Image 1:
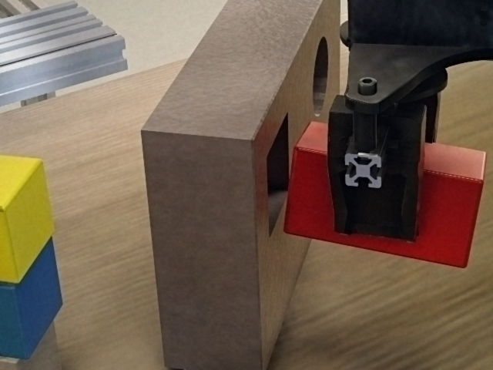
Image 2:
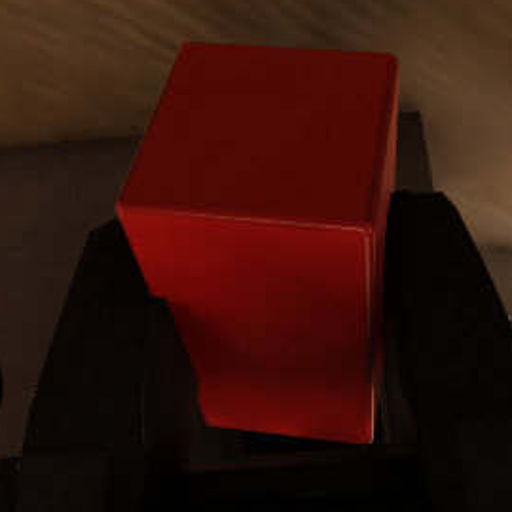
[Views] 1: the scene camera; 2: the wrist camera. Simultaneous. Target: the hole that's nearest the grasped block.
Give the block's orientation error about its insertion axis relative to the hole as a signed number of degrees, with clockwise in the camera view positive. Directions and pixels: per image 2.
12°
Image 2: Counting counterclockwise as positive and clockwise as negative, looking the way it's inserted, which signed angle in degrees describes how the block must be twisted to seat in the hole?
12°
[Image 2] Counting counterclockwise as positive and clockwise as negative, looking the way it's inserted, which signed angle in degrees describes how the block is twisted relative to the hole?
-12°
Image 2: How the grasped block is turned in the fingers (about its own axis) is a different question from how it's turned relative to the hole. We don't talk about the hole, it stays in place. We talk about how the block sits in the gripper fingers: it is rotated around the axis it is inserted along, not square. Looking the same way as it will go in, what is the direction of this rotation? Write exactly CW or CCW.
CW
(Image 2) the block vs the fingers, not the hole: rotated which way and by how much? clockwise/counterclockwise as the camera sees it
clockwise, 12°
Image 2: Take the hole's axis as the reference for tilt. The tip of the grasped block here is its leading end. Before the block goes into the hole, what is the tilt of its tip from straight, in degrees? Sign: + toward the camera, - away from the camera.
+5°
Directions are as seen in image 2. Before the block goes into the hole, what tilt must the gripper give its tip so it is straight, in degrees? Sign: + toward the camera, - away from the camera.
-5°
